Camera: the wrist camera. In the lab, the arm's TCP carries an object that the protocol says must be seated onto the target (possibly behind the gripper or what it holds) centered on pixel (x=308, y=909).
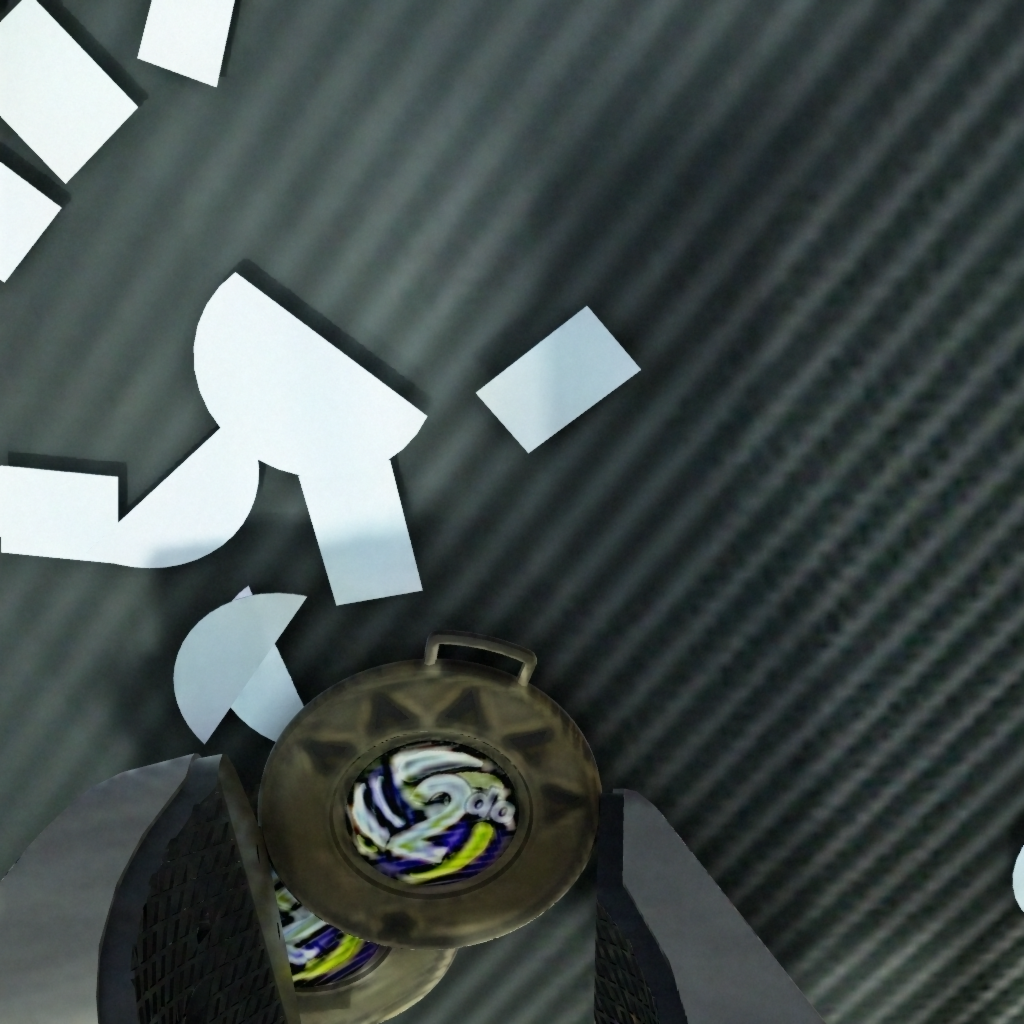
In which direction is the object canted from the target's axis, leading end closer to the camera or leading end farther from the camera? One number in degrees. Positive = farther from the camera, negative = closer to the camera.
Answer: 1
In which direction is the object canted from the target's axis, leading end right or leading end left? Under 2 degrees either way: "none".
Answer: none
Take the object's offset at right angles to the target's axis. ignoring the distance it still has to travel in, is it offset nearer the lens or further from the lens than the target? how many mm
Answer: nearer the lens, 18.7 mm
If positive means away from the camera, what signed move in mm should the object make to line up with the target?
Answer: +18.7 mm
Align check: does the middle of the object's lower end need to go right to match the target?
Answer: no
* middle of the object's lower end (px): (436, 793)
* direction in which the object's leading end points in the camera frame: [-0.06, -0.37, 0.93]
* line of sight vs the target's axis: 43 degrees
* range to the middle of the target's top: 14.1 cm
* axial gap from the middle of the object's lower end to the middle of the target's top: 1.1 mm
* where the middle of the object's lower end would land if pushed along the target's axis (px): (436, 787)
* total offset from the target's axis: 22.7 mm
